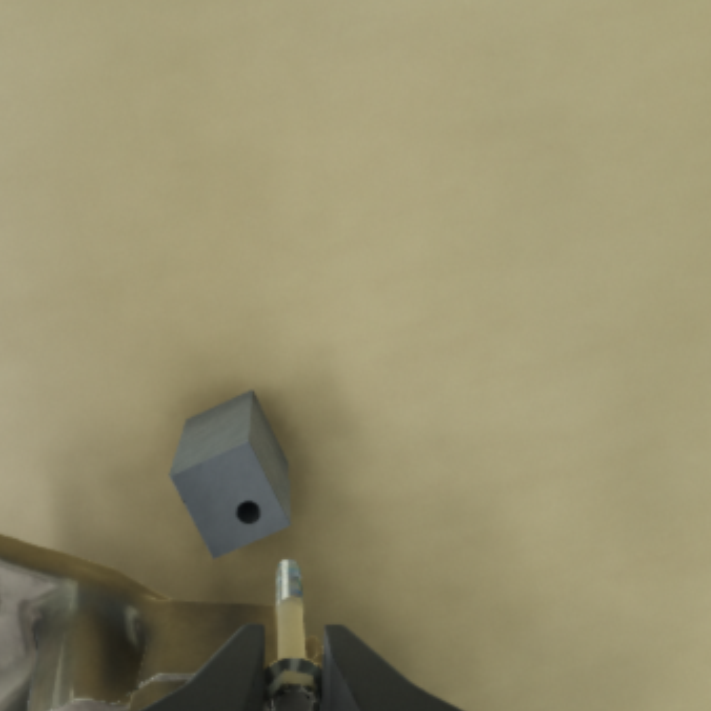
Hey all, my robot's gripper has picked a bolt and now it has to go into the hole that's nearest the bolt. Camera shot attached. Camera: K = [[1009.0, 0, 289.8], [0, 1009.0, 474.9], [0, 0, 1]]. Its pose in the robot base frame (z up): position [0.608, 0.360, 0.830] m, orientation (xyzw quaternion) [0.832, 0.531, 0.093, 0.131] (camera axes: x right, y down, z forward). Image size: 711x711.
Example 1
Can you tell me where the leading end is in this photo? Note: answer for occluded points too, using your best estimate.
[288, 569]

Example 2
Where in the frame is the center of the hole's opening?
[248, 512]

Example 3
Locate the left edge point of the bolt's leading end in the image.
[276, 569]

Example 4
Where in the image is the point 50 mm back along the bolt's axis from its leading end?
[292, 667]

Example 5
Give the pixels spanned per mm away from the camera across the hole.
4.2

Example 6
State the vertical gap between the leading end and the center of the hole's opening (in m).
0.0271 m

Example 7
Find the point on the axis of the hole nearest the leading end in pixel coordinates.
[245, 560]

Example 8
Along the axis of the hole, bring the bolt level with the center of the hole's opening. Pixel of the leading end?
[286, 520]

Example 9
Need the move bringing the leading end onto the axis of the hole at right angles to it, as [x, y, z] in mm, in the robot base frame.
[-5.5, -7.0, 0.0]

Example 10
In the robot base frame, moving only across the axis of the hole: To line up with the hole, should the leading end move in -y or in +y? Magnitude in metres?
-y, 0.0070 m

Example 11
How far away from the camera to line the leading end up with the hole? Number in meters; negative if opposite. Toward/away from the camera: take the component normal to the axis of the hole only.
-0.0019

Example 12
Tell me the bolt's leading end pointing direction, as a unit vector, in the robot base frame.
[0.11, -0.05, -0.99]

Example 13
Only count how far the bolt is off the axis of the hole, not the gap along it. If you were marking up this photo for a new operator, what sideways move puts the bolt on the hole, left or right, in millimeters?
Left, 8.7 mm

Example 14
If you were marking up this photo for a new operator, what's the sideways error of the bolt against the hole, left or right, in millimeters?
Right, 8.7 mm

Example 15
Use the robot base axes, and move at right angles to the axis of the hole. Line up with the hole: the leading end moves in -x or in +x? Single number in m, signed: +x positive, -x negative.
-0.0055

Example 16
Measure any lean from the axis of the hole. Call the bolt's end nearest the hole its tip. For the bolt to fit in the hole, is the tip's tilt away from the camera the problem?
Yes

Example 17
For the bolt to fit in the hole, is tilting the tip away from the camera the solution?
No

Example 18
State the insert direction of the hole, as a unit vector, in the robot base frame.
[0.00, 0.00, -1.00]

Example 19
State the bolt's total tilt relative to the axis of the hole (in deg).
6.6 degrees
